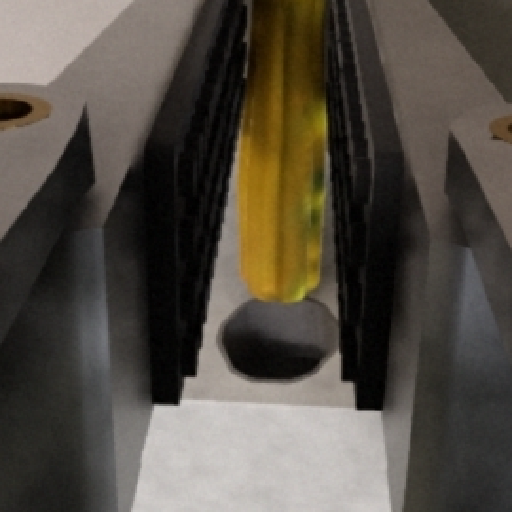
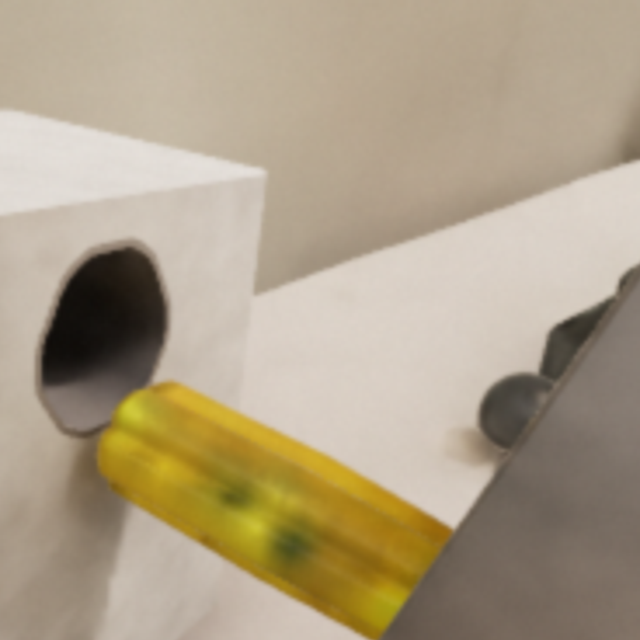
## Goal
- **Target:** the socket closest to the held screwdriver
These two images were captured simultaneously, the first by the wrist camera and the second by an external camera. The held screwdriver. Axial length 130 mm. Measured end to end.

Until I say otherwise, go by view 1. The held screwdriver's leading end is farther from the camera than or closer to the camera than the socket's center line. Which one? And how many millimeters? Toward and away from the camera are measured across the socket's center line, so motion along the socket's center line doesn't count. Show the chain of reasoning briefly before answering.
View 1: leading end at [279, 284], socket at [279, 335]
View 2: leading end at [132, 432], socket at [109, 344]
Let g be the gap along the axis, d the offset away from view 1's camera, and s the offset to the right in view 1
s ≈ 1.2 mm
In view 1 it looks 8.0 mm out along the axis: 0.68 g + 0.74 d = 8.0
In view 2 it looks 7.4 mm across the axis (down is positive): 0.76 d + 0.64 s = 7.4
Solving: g = 2.3 mm, d = 8.7 mm
=> 8.7 mm farther
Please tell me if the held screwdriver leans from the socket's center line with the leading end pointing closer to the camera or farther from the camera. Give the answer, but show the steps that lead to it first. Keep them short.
If it were straight, the held screwdriver would be seen about 45° from end-on
It's seen about 48° from end-on
Its tail end leans 48 - 45 = 3° farther from the camera, so its leading end points closer to the camera
=> Closer
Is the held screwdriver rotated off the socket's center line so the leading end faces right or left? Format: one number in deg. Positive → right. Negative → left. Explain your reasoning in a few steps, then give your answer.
Leading end at [279, 284]
30 mm back along its center line: [285, 125]
If it were straight, that would be at [259, 132]
The difference has a component of 26.8 px right
At about 7.13 px/mm, that's 26.8 / 7.13 = 3.8 mm
Its tail end leans asin(3.8 / 30) = 7° that way, so its leading end points left
=> -7
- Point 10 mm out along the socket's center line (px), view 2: [198, 375]
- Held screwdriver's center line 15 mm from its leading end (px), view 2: [252, 499]
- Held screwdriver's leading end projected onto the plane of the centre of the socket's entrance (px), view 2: [112, 424]
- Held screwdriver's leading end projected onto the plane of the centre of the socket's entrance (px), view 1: [281, 295]
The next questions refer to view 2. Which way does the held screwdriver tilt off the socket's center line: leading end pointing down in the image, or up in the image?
Up
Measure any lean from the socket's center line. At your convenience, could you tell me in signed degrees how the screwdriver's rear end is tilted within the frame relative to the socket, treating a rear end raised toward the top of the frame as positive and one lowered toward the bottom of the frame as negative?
-7°
